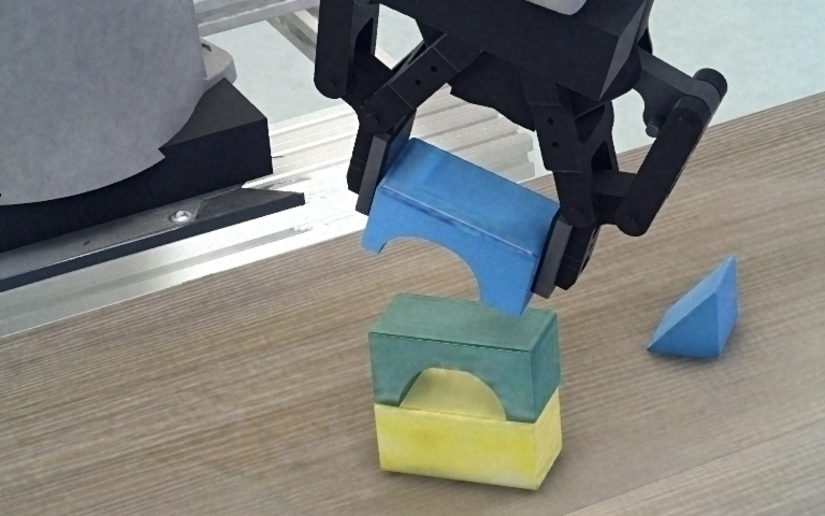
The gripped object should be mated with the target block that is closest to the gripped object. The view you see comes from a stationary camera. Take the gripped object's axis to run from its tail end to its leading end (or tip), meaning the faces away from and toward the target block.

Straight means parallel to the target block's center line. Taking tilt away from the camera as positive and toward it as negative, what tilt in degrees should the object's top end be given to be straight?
+18°
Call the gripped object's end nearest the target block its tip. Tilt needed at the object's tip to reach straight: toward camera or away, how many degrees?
Toward, 18°
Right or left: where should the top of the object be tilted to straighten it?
left
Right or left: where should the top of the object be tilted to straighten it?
left
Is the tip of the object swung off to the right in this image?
No.
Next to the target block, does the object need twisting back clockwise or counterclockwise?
counterclockwise
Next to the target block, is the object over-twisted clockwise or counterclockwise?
clockwise
